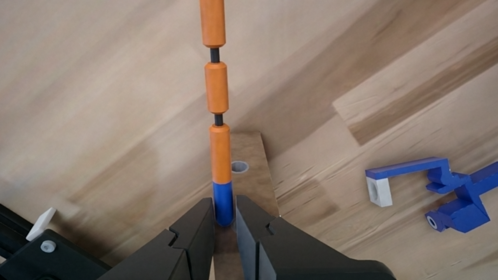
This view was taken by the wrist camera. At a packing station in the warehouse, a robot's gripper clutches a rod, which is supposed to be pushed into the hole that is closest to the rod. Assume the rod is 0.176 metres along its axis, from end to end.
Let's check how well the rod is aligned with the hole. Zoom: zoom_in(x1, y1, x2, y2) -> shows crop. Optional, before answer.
zoom_in(170, 160, 280, 270)
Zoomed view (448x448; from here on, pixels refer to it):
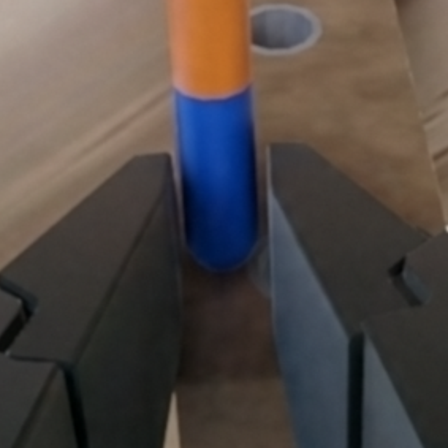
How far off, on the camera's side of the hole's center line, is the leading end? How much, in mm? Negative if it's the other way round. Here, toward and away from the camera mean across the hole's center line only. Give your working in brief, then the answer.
Leading end at [224, 263], hole at [302, 263]
Gap along the axis ≈ 0.8 mm
Pushed straight in, it lands at [224, 268]
Its miss has a component of 1.1 px towards the camera
Scale that way ≈ 6.55 px/mm
Offset = 1.1 / 6.55 = 0.2 mm
=> 0.2
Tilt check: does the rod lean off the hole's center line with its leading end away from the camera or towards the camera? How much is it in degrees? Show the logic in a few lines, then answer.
If it were straight, the rod would be seen about 46° from end-on
It's seen about 50° from end-on
Its back end leans 50 - 46 = 4° away from the camera, so its leading end points towards the camera
=> Towards, 4°
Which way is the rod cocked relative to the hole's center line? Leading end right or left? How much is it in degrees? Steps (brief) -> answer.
Leading end at [224, 263]
20 mm back along its center line: [215, 109]
If it were straight, that would be at [215, 118]
The difference has a component of 1.0 px left
At about 9.77 px/mm, that's 1.0 / 9.77 = 0.1 mm
Its back end leans asin(0.1 / 20) = 0° that way
=> 0°
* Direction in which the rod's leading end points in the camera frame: [0.02, 0.90, 0.44]
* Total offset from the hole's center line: 8.6 mm
